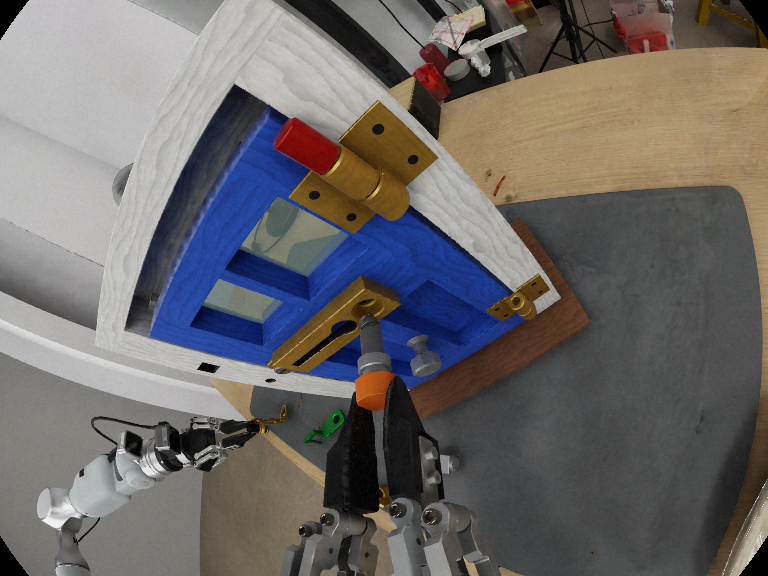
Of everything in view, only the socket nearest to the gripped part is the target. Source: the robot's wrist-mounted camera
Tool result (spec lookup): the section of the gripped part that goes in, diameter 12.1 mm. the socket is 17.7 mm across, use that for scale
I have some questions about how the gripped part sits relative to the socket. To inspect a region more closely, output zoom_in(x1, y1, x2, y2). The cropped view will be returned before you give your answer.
zoom_in(310, 270, 420, 380)
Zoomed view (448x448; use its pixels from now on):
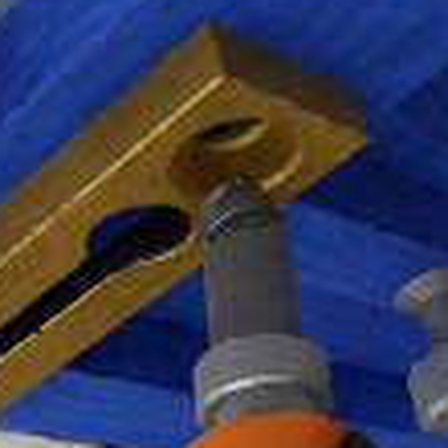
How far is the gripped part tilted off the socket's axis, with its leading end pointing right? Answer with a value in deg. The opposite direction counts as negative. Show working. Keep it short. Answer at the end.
Leading end at (239, 175)
30 mm back along its center line: (259, 358)
If it were straight, that would be at (291, 365)
The difference has a component of 27.9 px left
At about 7.89 px/mm, that's 27.9 / 7.89 = 3.5 mm
Its rear end leans asin(3.5 / 30) = 7° that way, so its leading end points right
So: 7
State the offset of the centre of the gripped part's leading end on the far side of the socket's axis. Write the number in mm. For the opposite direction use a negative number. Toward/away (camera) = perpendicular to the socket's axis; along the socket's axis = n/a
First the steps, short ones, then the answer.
Leading end at (239, 175), socket at (236, 159)
Gap along the axis ≈ 1.5 mm
Pushed straight in, it lands at (237, 166)
Its miss has a component of 7.3 px away from the camera
Scale that way ≈ 3.92 px/mm
Offset = 7.3 / 3.92 = 1.9 mm
So: 1.9
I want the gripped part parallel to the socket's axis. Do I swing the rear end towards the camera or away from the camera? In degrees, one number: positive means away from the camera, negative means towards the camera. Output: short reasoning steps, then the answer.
If it were straight, the gripped part would be seen about 57° from end-on
It's seen about 51° from end-on
Its rear end leans 57 - 51 = 6° towards the camera, so its leading end points away from the camera
So: 6
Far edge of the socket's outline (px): (245, 192)
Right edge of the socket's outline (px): (298, 142)
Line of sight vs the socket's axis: 57 degrees
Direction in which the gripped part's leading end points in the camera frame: [-0.12, -0.72, 0.69]
